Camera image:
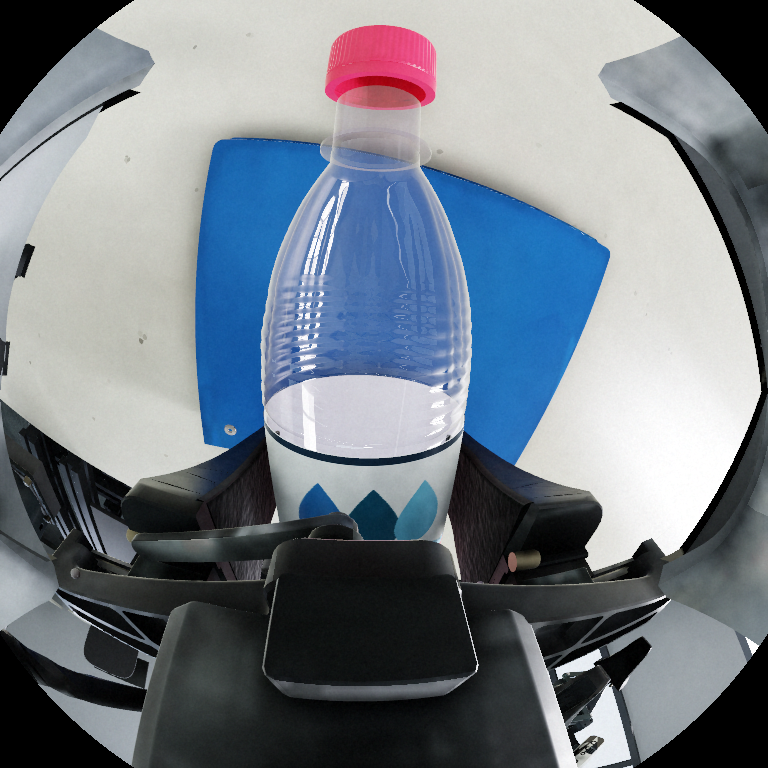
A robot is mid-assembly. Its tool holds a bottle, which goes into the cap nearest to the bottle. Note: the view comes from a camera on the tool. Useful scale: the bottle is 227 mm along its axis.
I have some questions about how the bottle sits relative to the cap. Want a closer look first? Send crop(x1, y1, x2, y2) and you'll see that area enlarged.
crop(150, 20, 490, 360)
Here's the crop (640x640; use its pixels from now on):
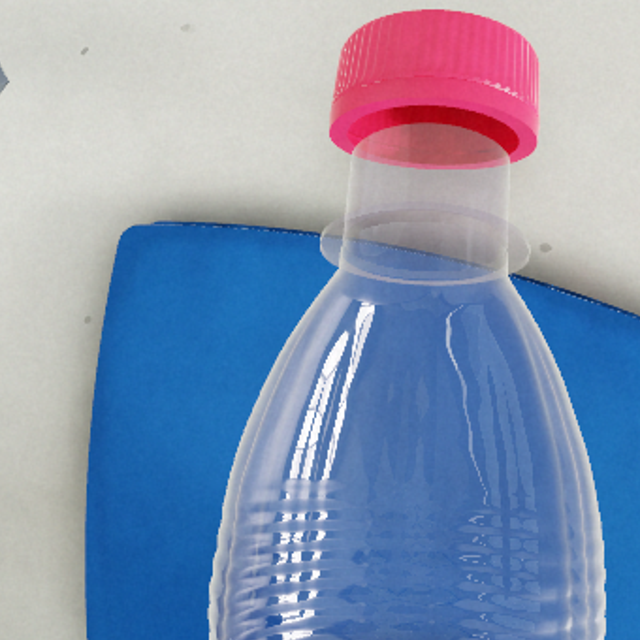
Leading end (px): (430, 163)
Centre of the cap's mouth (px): (433, 138)
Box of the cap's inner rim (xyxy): [347, 105, 519, 165]
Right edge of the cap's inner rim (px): (518, 146)
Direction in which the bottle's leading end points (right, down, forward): [0.05, -0.95, -0.32]
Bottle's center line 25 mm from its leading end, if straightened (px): (420, 301)
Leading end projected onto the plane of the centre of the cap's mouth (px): (431, 148)

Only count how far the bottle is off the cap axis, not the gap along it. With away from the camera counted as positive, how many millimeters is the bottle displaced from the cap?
4.8 mm

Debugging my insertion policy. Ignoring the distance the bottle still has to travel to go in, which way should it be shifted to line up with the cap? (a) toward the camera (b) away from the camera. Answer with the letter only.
a

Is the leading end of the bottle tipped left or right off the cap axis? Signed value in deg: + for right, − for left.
0

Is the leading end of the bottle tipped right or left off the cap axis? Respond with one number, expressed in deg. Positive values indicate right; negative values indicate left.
0

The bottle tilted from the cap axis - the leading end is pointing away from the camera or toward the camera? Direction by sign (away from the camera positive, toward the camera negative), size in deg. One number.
11

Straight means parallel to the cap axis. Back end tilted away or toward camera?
toward
